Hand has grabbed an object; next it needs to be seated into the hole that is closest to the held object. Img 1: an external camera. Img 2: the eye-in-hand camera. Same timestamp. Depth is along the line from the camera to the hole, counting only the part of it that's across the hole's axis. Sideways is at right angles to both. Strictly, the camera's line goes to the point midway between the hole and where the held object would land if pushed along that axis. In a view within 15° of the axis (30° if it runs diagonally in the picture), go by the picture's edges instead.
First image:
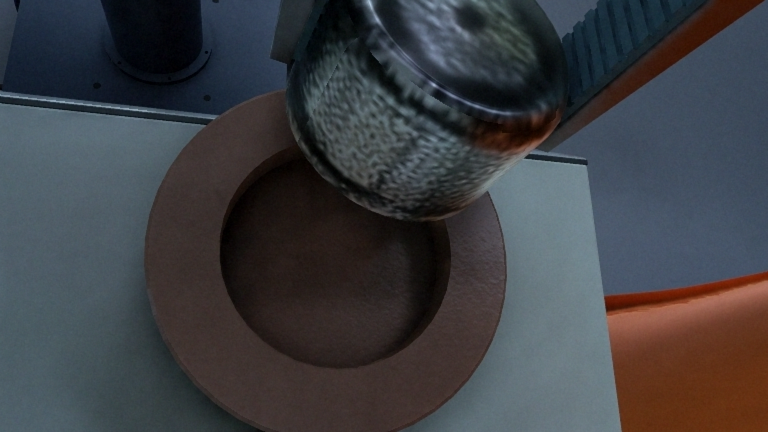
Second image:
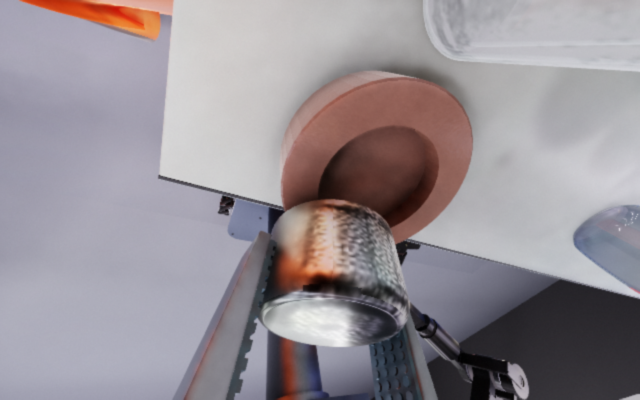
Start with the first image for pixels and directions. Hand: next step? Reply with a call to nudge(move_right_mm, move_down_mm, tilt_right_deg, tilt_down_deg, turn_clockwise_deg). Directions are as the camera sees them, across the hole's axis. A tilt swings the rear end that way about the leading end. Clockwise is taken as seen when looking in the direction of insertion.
nudge(-12.6, 35.2, -9, 11, 0)
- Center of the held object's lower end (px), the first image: (393, 123)
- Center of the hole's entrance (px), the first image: (341, 247)
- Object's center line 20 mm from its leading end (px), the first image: (427, 77)
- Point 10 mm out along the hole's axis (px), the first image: (349, 237)
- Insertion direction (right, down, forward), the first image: [-0.27, 0.30, 0.92]
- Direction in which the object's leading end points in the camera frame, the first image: [-0.41, 0.46, 0.79]
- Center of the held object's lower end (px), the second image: (331, 242)
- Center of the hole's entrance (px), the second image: (379, 188)
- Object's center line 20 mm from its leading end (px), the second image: (330, 277)
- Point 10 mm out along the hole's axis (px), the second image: (387, 199)
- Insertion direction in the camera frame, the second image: [-0.17, -0.57, 0.80]
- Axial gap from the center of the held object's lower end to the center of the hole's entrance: 9.0 mm
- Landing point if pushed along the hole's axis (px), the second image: (327, 231)
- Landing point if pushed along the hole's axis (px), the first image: (385, 136)
